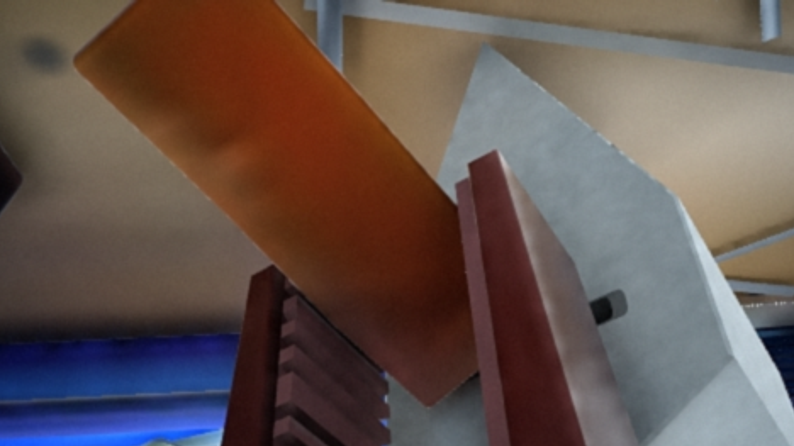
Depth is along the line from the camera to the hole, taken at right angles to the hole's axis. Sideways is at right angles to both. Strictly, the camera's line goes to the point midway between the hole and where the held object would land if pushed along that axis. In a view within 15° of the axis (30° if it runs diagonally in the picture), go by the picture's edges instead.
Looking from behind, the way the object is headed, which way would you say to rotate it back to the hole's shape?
Clockwise.
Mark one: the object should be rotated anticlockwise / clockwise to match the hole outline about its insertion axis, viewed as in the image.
clockwise
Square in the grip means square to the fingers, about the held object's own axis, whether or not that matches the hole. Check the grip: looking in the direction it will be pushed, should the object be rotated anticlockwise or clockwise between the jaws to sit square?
It should be rotated clockwise between the jaws.
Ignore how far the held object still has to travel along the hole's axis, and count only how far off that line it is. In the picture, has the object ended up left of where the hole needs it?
Yes
